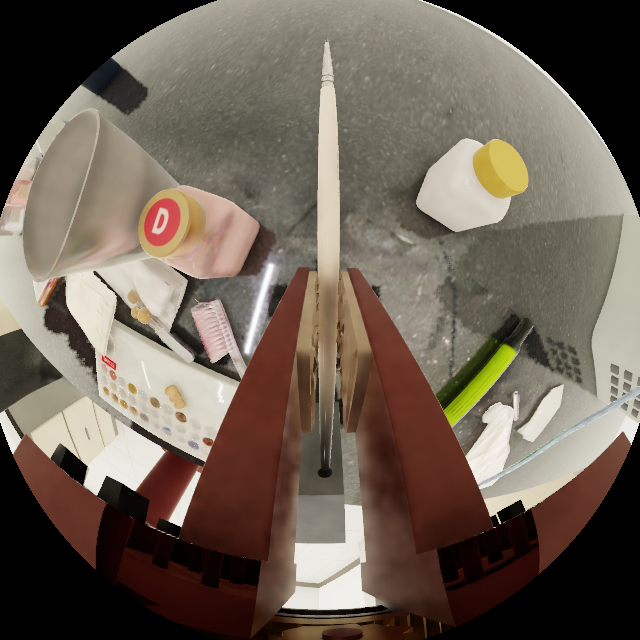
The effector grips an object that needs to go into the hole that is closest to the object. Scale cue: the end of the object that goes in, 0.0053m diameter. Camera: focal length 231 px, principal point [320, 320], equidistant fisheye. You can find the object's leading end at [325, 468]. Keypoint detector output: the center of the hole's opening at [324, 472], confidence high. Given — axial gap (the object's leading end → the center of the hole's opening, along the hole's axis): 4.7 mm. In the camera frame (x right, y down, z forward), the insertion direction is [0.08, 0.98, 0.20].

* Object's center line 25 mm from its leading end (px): [326, 428]
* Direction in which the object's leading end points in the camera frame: [0.00, 0.97, 0.25]

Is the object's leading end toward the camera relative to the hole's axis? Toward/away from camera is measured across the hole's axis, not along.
Yes

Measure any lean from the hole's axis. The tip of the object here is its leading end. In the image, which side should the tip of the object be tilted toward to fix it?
Right

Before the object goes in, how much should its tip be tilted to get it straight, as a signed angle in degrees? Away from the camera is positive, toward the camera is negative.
-2.9°

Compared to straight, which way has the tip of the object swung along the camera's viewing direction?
Away from the camera
